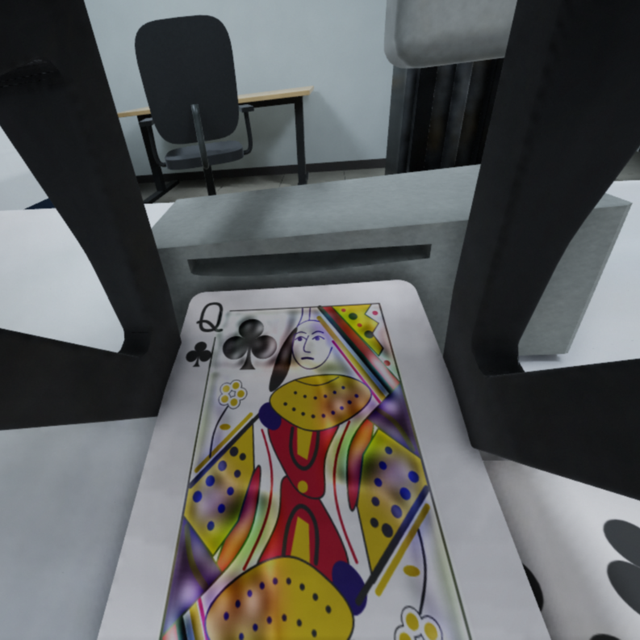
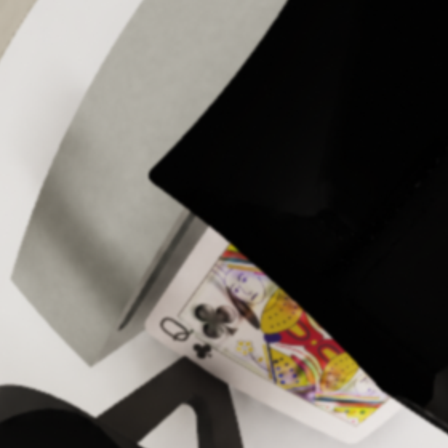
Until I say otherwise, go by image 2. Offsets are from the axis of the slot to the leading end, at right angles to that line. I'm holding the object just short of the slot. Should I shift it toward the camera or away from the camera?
I should shift it toward the camera.
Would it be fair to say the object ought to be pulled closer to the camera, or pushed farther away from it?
pulled
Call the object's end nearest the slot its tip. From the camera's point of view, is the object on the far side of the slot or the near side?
The far side
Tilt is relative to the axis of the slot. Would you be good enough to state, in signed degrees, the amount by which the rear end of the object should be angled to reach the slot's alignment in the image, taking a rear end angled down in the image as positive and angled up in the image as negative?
+4.9°
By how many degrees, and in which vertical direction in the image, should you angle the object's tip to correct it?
4.9° up
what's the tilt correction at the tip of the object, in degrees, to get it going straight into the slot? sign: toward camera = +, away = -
-13.0°
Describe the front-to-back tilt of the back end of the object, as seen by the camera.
Leaning away from the camera
